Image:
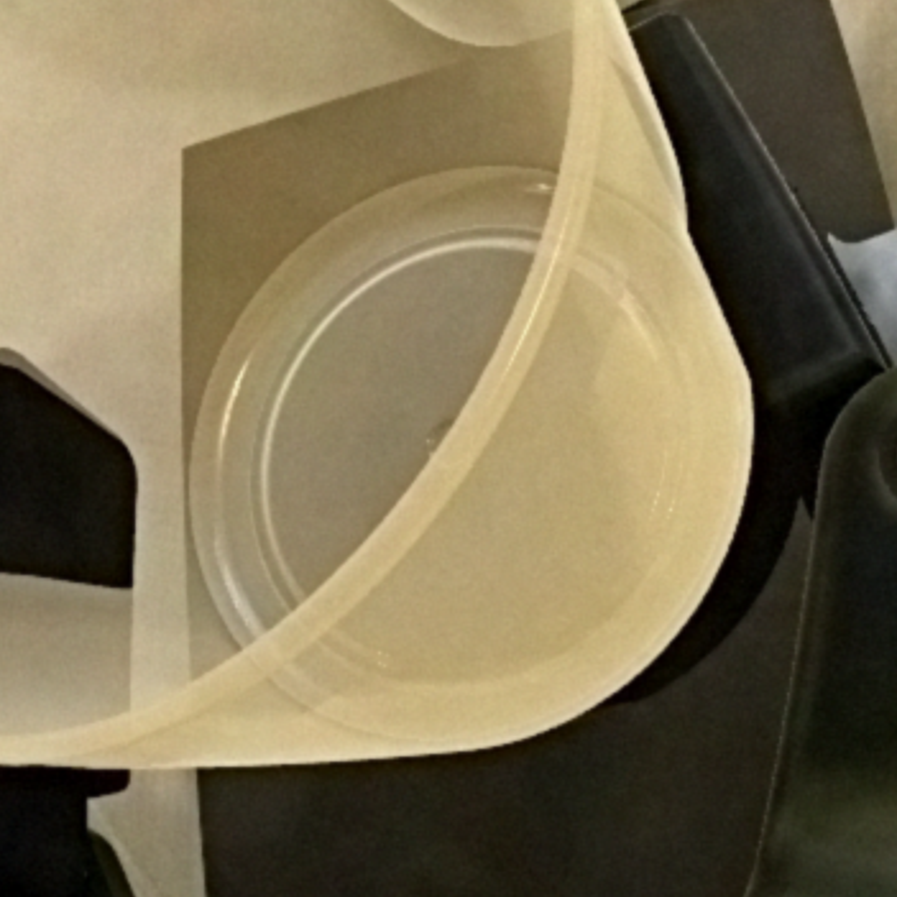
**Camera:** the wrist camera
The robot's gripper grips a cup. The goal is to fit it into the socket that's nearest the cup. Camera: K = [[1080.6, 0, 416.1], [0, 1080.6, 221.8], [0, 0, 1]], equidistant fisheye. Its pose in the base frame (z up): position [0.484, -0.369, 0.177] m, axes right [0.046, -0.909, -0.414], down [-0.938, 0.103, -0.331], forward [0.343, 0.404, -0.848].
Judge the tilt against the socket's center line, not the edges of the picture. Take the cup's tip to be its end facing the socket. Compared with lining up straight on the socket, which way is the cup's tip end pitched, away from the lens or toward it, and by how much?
Toward the lens, 4°
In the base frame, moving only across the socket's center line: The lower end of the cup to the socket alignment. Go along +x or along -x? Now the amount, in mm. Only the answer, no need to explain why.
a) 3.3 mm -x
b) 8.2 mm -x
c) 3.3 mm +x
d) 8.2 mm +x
c
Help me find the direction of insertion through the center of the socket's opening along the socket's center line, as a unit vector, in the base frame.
[0.00, 0.00, -1.00]
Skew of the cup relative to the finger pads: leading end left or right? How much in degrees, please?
0°
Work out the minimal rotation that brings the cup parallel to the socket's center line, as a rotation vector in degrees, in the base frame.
[1, -7, 0]
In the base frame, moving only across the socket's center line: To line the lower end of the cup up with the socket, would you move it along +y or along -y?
-y
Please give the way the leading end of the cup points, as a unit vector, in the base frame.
[-0.11, -0.02, -0.99]
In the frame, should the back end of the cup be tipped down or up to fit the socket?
down
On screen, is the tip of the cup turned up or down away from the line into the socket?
down
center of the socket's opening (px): [516, 439]
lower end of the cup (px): [456, 448]
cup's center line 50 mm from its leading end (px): [139, 234]
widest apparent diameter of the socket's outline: 565 px
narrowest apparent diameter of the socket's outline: 524 px
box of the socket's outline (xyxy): [270, 170, 805, 726]
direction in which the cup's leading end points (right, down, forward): [0.43, 0.43, 0.79]
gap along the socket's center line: 15.6 mm
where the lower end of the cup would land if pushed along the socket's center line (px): [509, 467]
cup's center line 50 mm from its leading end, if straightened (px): [139, 320]
